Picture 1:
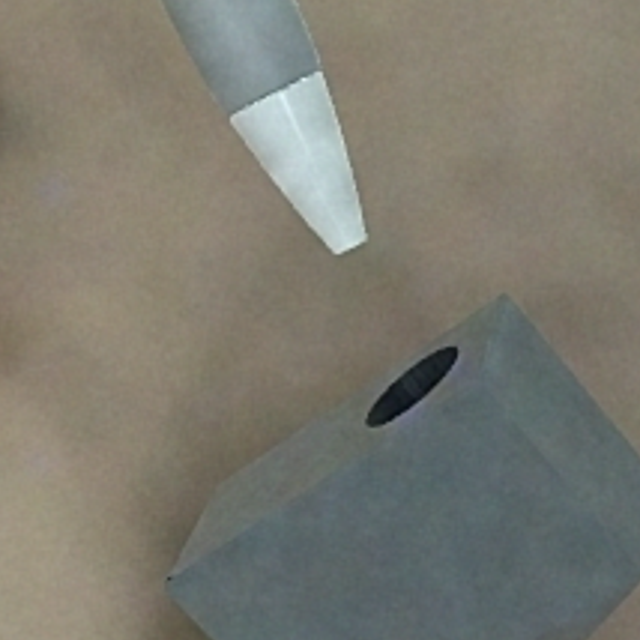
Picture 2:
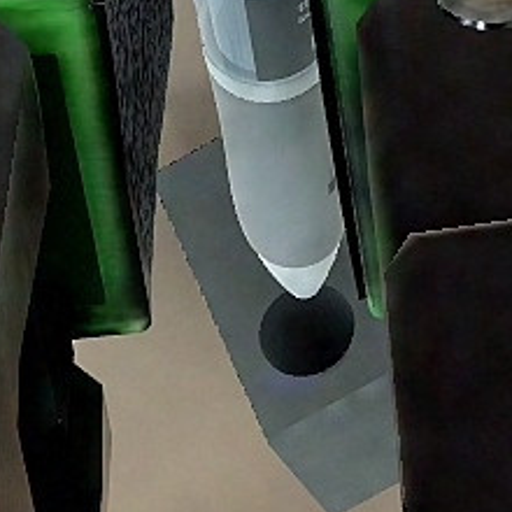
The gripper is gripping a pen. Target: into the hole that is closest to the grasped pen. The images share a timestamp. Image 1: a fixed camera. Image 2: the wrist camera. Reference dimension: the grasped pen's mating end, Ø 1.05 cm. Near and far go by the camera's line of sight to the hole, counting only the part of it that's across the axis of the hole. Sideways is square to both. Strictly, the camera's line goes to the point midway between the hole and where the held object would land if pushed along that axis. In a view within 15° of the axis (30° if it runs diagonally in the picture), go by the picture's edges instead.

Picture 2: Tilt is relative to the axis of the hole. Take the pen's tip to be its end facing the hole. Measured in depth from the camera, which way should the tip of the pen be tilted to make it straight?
Toward the camera
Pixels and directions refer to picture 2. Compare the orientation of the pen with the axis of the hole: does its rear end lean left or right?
right
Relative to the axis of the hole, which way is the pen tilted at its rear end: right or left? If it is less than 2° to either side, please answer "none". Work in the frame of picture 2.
right
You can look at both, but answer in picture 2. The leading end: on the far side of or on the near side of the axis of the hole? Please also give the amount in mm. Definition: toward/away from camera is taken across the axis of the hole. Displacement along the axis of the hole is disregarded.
3.5 mm to the near side
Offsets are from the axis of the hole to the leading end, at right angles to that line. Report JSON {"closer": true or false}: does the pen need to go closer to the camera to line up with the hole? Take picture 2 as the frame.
{"closer": false}
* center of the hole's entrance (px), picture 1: (411, 386)
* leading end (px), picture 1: (351, 247)
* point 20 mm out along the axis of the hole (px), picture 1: (274, 226)
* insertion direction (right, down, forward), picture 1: [0.63, 0.73, 0.27]
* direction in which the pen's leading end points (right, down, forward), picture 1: [0.45, 0.88, 0.16]
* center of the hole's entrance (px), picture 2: (306, 329)
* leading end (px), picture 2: (304, 284)
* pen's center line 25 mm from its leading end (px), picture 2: (288, 180)
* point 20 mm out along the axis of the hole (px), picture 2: (248, 248)
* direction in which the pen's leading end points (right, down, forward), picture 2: [0.11, 0.54, 0.84]
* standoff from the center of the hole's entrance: 13.6 mm
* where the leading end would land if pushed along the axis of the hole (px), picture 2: (341, 338)
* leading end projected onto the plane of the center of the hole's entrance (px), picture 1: (442, 355)
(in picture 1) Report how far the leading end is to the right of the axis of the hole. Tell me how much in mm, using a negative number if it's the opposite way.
+4.1
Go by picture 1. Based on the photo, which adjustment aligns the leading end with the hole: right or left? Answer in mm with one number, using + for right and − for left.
-4.1
